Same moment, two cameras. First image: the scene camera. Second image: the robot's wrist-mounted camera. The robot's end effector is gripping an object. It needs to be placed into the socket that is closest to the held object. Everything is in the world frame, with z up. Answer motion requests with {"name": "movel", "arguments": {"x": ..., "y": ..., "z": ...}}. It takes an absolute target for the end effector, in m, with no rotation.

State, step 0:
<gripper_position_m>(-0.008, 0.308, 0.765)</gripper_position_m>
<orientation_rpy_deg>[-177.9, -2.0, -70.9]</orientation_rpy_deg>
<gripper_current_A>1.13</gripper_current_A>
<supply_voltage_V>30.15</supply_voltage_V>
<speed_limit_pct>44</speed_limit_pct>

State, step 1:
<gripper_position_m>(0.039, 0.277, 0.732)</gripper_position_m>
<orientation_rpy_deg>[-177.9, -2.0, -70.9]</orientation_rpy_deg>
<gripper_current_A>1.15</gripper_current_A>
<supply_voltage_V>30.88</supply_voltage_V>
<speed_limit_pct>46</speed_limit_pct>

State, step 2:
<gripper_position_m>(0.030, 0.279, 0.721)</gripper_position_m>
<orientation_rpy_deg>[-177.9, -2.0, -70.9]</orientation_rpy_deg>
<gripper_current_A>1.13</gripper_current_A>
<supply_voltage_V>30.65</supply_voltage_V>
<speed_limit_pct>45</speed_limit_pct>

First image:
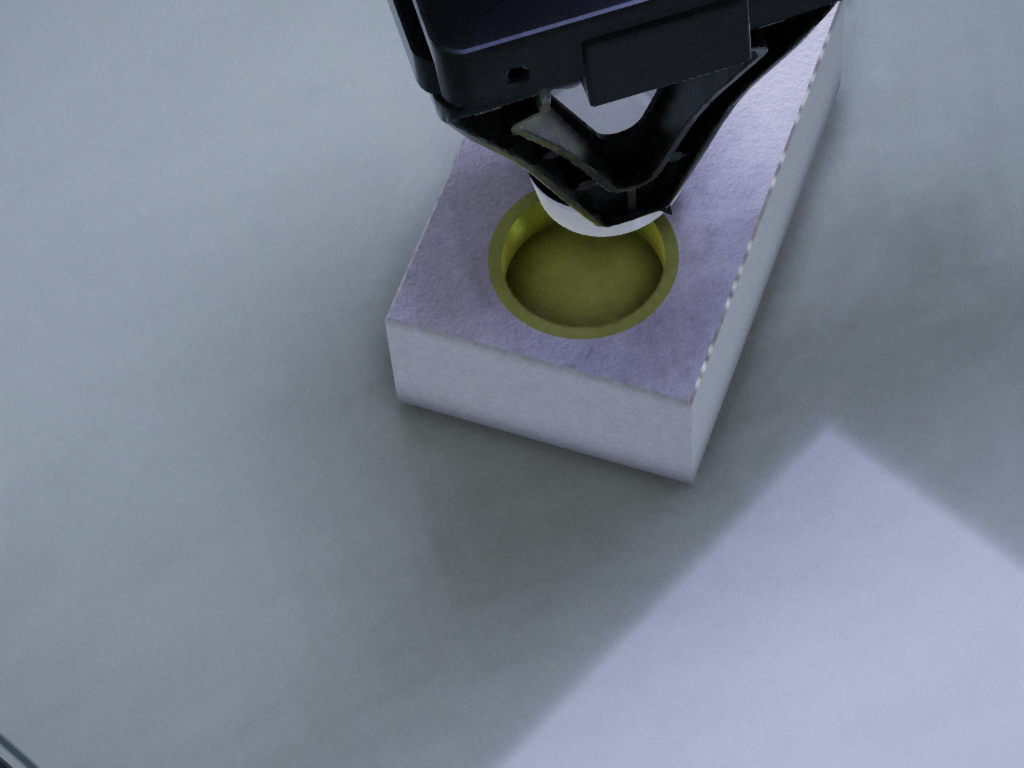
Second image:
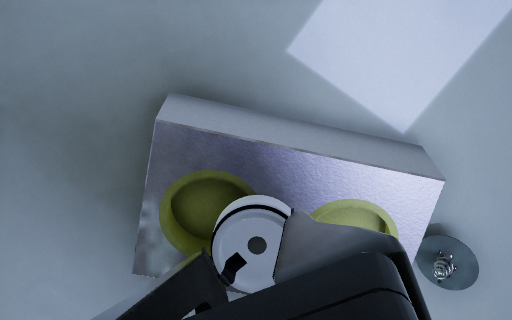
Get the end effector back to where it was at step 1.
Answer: {"name": "movel", "arguments": {"x": 0.039, "y": 0.277, "z": 0.732}}
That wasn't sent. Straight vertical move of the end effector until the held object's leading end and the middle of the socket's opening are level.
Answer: {"name": "movel", "arguments": {"x": 0.030, "y": 0.279, "z": 0.716}}
